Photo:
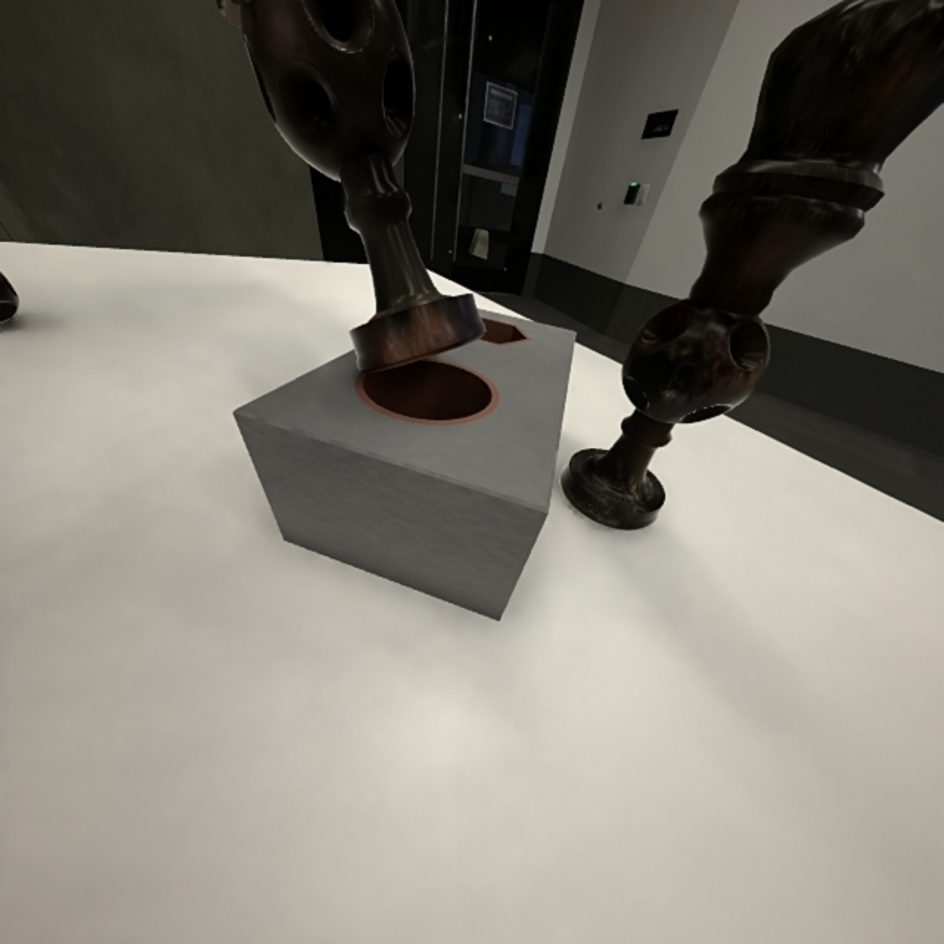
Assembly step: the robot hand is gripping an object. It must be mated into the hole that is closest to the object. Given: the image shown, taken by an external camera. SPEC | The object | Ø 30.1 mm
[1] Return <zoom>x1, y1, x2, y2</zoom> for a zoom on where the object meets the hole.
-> <zoom>120, 0, 680, 560</zoom>
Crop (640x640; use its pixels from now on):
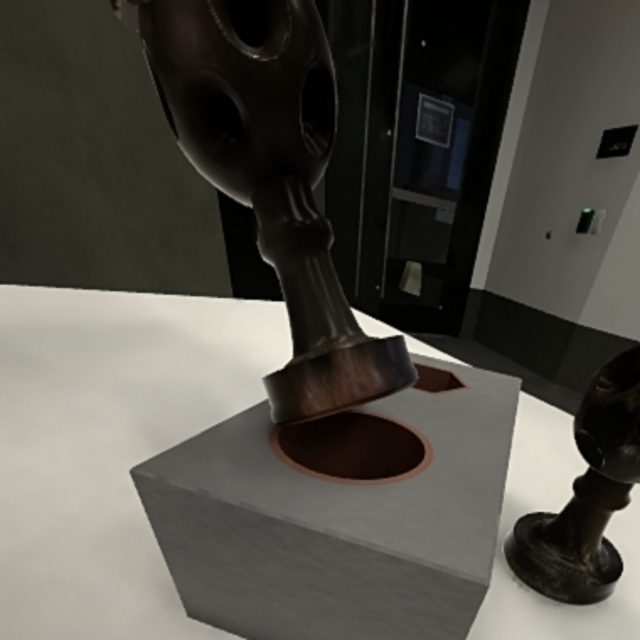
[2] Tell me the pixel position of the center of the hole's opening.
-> (354, 440)
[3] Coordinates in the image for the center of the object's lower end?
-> (348, 405)
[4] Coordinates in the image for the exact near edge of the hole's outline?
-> (352, 479)
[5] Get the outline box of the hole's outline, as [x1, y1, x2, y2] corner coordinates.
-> [277, 411, 425, 479]
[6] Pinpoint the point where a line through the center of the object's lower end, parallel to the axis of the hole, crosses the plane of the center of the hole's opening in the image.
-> (346, 436)
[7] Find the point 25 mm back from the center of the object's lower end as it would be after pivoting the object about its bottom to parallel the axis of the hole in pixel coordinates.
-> (355, 248)
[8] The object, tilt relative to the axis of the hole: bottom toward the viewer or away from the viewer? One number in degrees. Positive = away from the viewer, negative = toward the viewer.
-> -18
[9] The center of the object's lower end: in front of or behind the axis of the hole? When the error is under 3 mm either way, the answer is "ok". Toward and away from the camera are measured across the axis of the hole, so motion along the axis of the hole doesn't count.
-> ok
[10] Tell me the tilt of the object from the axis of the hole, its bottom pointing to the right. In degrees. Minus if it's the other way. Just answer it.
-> 22
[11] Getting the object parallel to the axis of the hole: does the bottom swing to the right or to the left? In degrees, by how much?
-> 22° left
